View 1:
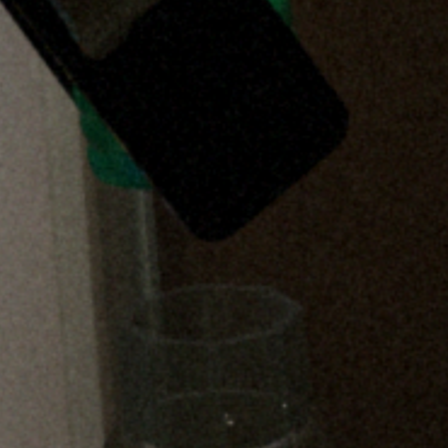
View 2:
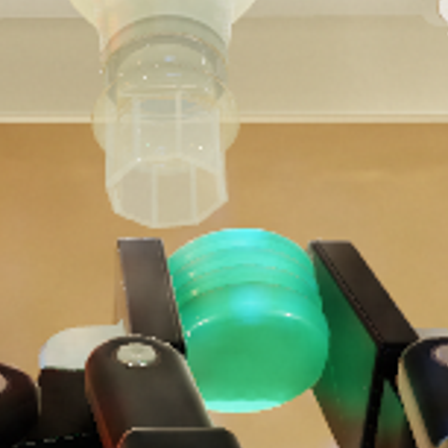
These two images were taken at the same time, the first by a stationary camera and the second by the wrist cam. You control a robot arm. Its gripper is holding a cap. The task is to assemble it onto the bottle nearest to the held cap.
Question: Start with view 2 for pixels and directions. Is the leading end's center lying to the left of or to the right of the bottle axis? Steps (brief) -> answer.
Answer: Leading end at [232, 283], bottle at [166, 192]
Gap along the axis ≈ 15.3 mm
Pushed straight on, it lands at [228, 207]
Its miss has a component of 61.5 px to the right
Scale that way ≈ 6.04 px/mm
Offset = 61.5 / 6.04 = 10.2 mm
=> right
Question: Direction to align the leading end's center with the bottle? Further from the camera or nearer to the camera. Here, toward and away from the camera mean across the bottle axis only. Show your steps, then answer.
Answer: View 2: leading end at [232, 283], bottle at [166, 192]
View 1: leading end at [207, 149], bottle at [209, 314]
Let g be the gap along the axis, d the offset away from view 2's camera, and s the offset to the right in view 2
s ≈ 10.2 mm
In view 2 it looks 14.7 mm out along the axis: 0.78 g + 0.62 d - 0.02 s = 14.7
In view 1 it looks 0.9 mm across the axis (right is positive): 0.94 d - 0.35 s = 0.9
Solving: g = 15.3 mm, d = 4.8 mm
=> nearer
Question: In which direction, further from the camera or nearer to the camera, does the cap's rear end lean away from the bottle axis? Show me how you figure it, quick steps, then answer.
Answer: Leading end at [232, 283]
10 mm back along its center line: [241, 331]
If it were straight, that would be at [235, 337]
The difference has a component of 5.4 px nearer to the camera
At about 3.34 px/mm, that's 5.4 / 3.34 = 1.6 mm
Its rear end leans asin(1.6 / 10) = 9° that way, so its leading end points further from the camera
=> nearer
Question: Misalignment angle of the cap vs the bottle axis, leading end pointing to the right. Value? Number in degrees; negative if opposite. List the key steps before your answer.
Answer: Leading end at [232, 283]
10 mm back along its center line: [241, 331]
If it were straight, that would be at [235, 337]
The difference has a component of 5.2 px to the right
At about 6.58 px/mm, that's 5.2 / 6.58 = 0.8 mm
Its rear end leans asin(0.8 / 10) = 5° that way, so its leading end points to the left
=> -5
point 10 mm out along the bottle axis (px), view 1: [204, 227]
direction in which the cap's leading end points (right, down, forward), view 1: [0.25, 0.93, 0.27]
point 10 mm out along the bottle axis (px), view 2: [167, 241]
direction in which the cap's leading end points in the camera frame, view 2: [-0.02, -0.71, 0.70]
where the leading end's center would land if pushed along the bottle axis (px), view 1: [215, 279]
